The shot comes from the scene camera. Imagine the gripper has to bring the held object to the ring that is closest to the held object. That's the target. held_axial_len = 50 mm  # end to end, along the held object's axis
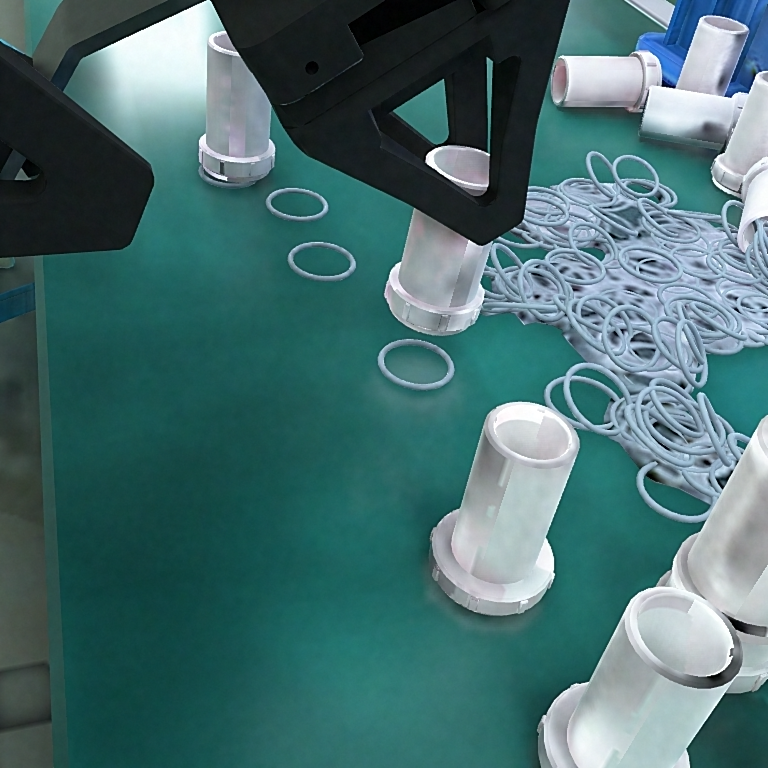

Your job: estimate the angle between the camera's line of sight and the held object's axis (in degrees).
55.7
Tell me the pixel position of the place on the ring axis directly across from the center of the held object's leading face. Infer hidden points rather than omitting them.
(422, 331)
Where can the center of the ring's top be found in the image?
(416, 362)
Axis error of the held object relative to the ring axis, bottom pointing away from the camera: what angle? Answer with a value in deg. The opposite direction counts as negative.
0.2
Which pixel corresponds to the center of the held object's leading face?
(430, 310)
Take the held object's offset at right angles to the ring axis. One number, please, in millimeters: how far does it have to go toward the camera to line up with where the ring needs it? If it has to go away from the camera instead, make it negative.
+11.6 mm
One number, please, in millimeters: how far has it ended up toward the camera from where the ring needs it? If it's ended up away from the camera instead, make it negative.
-11.6 mm
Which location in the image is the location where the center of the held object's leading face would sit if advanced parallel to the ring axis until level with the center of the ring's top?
(423, 341)
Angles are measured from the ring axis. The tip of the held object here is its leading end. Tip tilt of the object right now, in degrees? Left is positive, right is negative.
+3.0°
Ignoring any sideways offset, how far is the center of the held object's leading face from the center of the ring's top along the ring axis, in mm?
12.0 mm
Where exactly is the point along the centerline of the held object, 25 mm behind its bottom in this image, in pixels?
(448, 243)
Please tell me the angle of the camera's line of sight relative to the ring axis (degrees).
52.5
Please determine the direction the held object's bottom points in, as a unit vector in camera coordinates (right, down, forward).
[-0.19, 0.75, 0.64]
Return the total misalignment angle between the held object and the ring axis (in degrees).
3.0
